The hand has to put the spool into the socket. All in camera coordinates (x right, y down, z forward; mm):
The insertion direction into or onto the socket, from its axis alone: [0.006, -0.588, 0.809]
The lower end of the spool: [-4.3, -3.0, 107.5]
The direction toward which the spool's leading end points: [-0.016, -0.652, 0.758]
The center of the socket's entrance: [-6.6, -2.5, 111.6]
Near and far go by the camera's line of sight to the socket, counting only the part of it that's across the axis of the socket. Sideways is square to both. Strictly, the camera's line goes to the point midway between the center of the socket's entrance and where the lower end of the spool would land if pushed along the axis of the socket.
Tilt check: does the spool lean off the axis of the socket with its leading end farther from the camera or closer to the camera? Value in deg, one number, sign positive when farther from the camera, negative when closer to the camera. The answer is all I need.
-5
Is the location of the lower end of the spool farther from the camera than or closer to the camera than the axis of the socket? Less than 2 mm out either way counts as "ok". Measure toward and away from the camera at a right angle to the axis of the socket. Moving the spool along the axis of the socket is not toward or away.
closer
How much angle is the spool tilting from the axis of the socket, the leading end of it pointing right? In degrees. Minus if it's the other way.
-2
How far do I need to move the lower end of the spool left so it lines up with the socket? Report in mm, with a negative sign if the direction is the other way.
2.1
